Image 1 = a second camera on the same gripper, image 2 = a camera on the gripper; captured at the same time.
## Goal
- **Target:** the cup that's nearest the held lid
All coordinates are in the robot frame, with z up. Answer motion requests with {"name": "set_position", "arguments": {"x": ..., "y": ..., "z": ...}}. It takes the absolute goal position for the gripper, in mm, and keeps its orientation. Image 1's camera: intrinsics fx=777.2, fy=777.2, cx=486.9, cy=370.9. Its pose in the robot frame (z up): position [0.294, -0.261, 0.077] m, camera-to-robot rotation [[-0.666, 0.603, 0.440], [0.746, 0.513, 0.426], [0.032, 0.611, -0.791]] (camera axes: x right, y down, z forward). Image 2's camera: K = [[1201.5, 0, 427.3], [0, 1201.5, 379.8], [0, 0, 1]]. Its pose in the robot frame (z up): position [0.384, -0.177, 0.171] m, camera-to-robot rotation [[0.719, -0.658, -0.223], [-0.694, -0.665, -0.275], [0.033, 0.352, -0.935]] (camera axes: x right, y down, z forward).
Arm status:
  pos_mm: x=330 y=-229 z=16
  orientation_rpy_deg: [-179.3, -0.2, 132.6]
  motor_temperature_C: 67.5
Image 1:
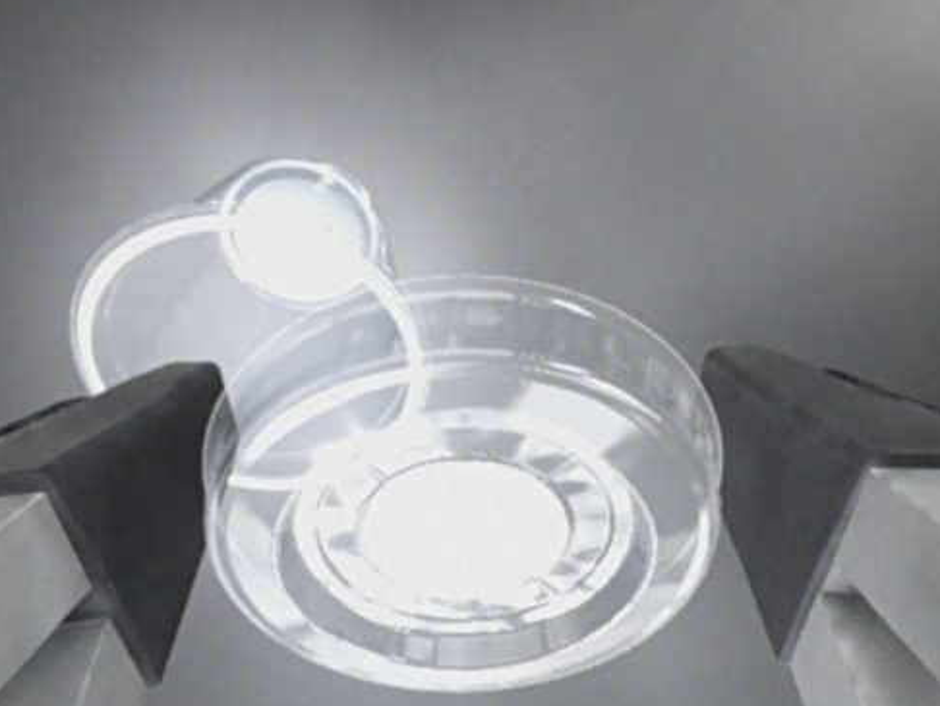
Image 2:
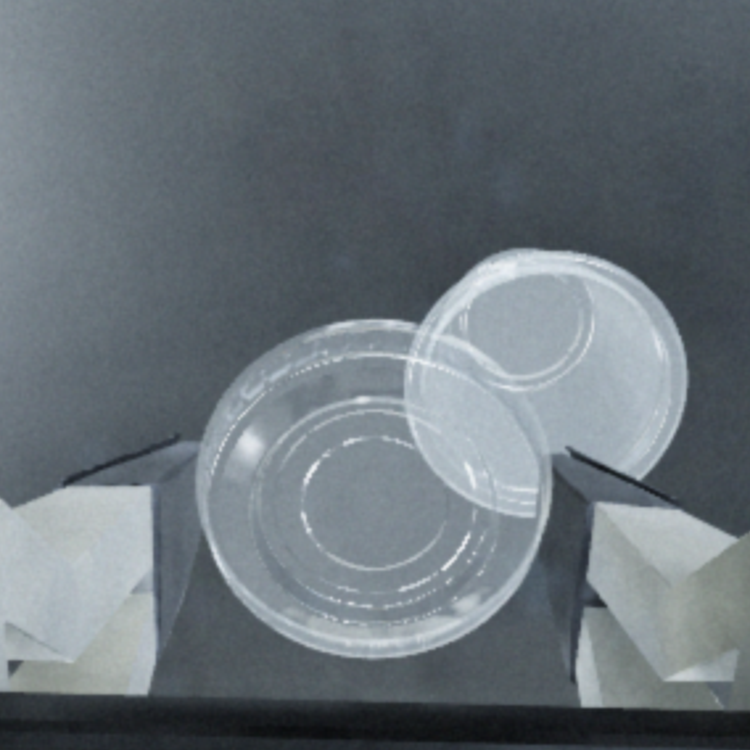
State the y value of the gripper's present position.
-229
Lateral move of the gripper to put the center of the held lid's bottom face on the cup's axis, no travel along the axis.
{"name": "set_position", "arguments": {"x": 351, "y": -245, "z": 16}}
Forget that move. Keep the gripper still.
{"name": "set_position", "arguments": {"x": 330, "y": -229, "z": 16}}
